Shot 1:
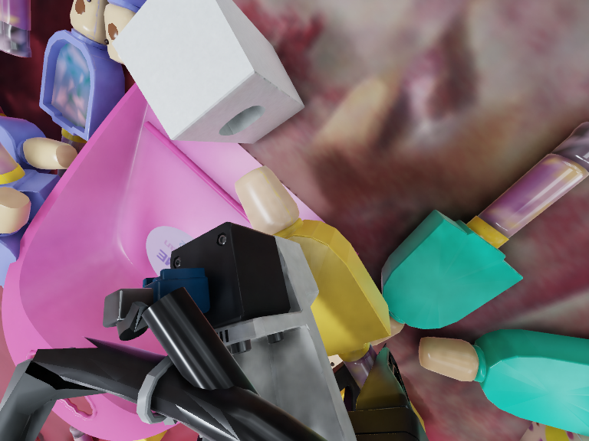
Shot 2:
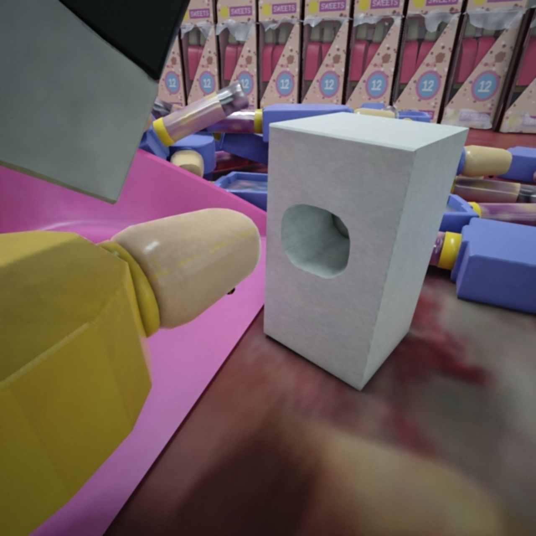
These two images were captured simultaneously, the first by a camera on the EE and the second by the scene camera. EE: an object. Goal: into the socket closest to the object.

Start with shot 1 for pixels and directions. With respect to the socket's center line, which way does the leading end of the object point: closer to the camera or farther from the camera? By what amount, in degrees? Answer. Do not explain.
1° closer
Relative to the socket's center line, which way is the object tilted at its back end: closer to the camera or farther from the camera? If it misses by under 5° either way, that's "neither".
neither
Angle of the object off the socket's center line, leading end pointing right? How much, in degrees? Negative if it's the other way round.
-1
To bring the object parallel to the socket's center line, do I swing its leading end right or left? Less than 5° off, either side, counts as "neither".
neither
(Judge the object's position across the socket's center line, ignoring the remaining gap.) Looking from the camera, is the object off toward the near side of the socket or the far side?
Near side
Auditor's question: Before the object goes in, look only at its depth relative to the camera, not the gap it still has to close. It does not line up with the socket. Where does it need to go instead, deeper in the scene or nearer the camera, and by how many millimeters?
Deeper in the scene, 4 mm
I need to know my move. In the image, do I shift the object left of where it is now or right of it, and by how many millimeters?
Right of it, 11 mm
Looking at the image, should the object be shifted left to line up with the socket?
No
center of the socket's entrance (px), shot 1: (242, 121)
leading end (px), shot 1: (249, 173)
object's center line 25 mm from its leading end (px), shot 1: (272, 211)
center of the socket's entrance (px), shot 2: (312, 241)
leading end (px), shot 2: (239, 236)
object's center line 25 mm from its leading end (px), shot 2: (168, 270)
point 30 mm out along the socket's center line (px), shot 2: (253, 274)
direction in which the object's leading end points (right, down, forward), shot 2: [0.66, -0.39, 0.65]
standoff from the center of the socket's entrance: 27 mm
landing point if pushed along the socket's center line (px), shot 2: (294, 212)
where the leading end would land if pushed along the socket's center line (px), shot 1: (223, 129)
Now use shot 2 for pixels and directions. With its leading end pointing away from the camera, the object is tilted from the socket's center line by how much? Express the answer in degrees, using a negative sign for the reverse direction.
-1
